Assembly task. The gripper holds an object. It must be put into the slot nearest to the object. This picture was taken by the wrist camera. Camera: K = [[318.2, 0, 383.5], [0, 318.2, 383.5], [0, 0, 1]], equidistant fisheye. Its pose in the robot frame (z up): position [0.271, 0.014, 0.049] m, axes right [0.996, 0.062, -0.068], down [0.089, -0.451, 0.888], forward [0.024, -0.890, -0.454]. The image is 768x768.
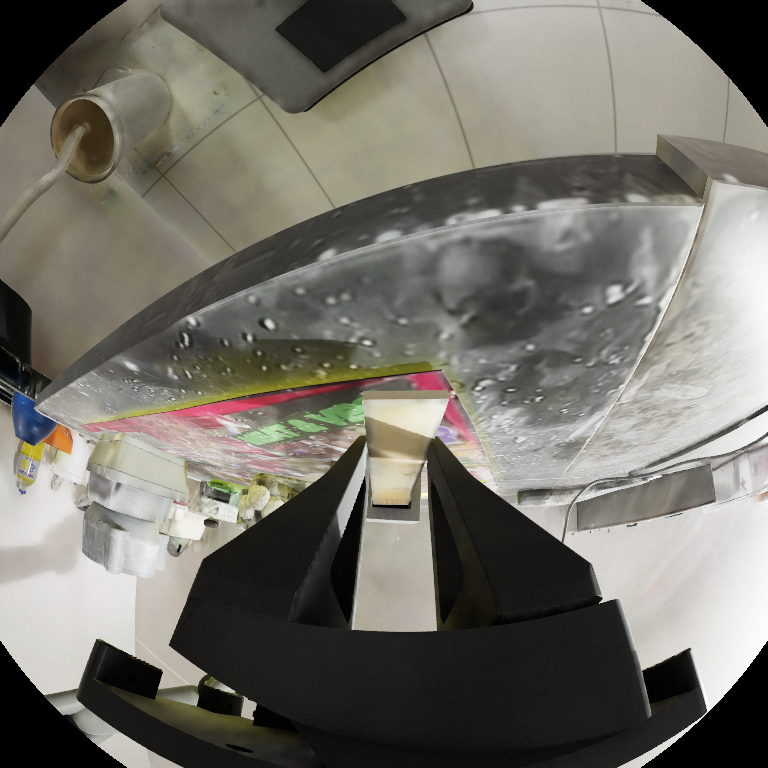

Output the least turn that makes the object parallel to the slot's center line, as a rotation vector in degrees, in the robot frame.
[6, 0, 0]
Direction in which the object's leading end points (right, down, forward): [0.00, 0.55, 0.84]
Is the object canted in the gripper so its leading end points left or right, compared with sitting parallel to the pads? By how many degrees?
2° left
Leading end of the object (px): (390, 502)
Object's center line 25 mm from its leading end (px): (391, 493)
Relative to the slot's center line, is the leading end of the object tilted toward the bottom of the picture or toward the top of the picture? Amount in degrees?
6° down
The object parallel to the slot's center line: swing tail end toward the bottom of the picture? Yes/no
Yes
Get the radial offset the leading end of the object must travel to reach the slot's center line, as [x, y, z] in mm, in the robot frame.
[0.3, 0.0, 0.0]
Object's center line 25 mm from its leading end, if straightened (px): (391, 498)
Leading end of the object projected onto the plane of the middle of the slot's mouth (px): (390, 503)
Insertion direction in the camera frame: [0.00, 0.46, 0.89]
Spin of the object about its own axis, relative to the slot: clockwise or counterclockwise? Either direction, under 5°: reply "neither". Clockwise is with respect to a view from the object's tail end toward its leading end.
neither
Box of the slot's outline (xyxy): [370, 496, 411, 509]
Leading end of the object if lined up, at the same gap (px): (391, 502)
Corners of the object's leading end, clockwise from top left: (373, 499), (408, 500), (408, 505), (373, 504)
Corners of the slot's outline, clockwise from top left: (371, 496), (411, 498), (410, 509), (370, 506)
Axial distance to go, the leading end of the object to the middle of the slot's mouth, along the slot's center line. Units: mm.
Unclear when looking along the axis: about 0 to 16 mm. A side view would settle it.
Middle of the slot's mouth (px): (391, 503)
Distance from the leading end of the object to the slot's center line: 0.3 mm
